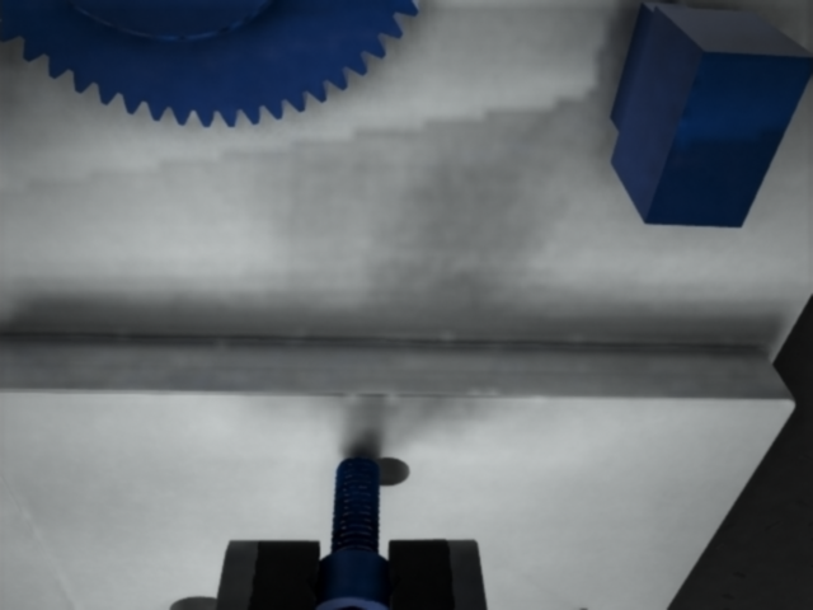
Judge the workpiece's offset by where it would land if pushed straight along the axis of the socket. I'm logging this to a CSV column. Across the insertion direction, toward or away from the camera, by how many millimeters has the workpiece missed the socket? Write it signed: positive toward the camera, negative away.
5
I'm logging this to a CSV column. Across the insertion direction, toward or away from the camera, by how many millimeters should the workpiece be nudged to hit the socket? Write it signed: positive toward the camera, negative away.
-5
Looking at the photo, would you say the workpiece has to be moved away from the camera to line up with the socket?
Yes
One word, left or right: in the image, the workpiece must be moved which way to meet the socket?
right
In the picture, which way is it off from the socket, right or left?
left
